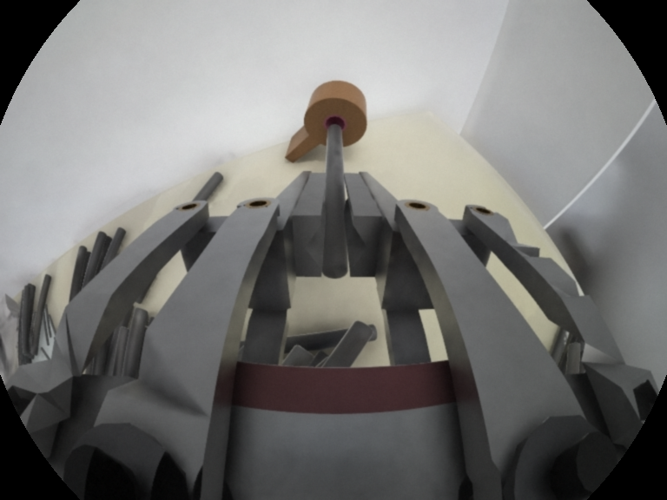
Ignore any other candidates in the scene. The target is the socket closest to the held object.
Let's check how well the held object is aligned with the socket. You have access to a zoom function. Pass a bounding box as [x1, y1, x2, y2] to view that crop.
[290, 70, 390, 170]
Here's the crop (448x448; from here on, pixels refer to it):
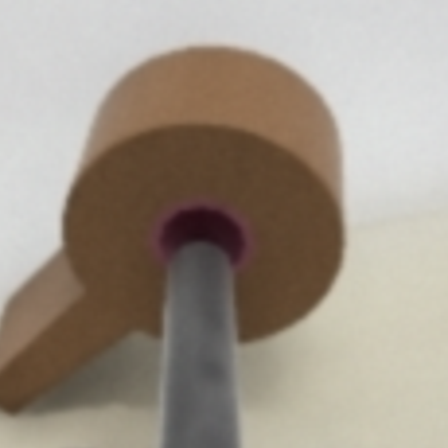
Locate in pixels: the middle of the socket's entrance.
(202, 242)
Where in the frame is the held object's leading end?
(199, 266)
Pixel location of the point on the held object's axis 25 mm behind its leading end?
(200, 329)
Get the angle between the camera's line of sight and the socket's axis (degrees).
33.9
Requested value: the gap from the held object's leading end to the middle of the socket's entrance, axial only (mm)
7
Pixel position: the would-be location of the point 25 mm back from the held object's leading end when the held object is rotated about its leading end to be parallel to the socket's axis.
(187, 352)
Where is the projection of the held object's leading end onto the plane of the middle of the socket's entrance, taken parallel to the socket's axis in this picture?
(203, 243)
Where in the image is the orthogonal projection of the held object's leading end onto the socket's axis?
(199, 264)
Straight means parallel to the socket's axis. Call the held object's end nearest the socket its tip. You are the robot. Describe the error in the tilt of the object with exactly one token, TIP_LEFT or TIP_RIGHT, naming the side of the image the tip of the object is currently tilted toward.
TIP_LEFT
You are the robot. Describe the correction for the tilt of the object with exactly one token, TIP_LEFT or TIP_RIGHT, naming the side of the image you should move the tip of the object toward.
TIP_RIGHT
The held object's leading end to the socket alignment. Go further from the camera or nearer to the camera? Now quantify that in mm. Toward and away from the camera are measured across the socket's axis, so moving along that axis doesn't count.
0 mm
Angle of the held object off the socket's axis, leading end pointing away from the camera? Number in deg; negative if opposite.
10.9
